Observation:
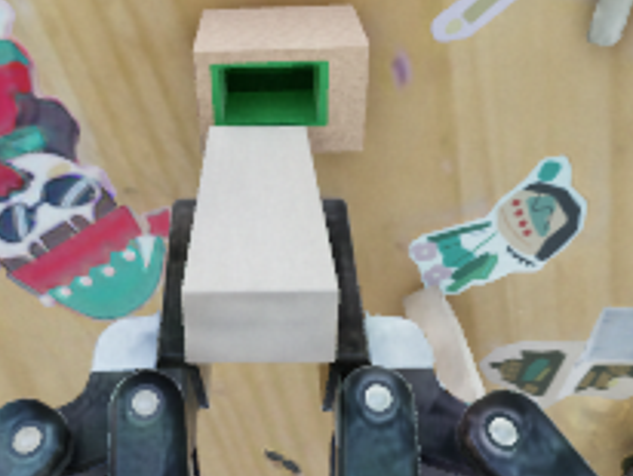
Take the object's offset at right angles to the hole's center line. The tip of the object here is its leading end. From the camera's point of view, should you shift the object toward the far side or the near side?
The near side
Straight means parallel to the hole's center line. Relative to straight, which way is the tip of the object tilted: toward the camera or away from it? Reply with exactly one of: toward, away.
away
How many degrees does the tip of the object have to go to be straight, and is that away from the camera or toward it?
6°, toward the camera
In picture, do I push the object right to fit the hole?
Yes
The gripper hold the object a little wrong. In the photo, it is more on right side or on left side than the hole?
Left side
